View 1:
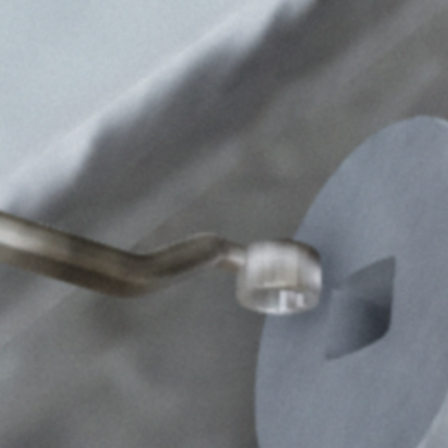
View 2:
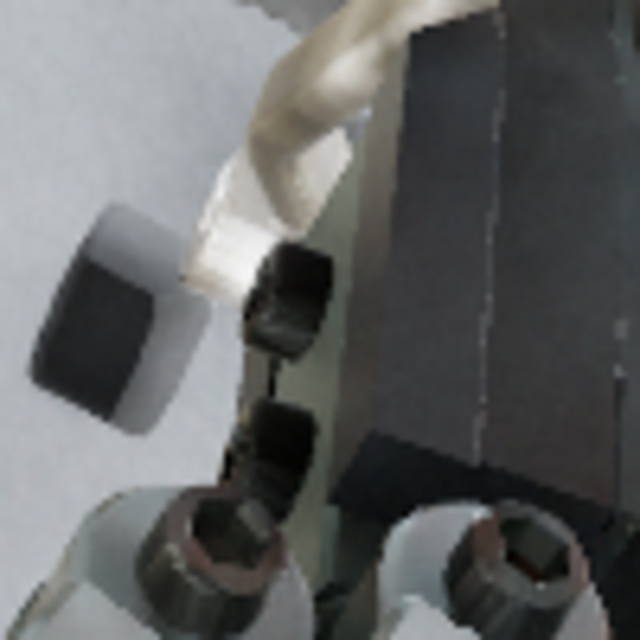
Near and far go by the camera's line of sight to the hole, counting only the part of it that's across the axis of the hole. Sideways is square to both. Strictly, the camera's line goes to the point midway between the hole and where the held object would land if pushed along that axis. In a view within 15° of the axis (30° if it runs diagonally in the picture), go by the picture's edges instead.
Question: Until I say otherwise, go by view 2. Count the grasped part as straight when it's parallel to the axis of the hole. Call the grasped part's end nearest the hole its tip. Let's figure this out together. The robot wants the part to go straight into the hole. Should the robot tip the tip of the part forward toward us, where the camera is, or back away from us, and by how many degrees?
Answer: Back away from us, 3 degrees.
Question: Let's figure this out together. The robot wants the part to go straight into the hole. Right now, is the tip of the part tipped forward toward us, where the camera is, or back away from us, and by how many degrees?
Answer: Forward toward us, 3 degrees.
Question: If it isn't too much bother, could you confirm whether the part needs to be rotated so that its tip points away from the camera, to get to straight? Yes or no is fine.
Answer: Yes
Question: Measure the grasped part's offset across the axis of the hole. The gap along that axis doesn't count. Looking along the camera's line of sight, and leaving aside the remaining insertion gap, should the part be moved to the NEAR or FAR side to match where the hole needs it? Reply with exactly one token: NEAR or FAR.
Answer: NEAR
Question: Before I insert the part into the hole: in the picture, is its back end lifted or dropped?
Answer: Lifted
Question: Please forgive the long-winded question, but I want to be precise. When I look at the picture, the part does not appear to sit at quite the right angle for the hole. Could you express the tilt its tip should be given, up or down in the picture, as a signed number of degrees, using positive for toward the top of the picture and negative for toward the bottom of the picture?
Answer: +3°
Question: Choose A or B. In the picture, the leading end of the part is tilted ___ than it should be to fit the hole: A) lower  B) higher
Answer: A
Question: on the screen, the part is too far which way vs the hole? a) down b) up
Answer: b
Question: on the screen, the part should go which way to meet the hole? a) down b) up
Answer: a
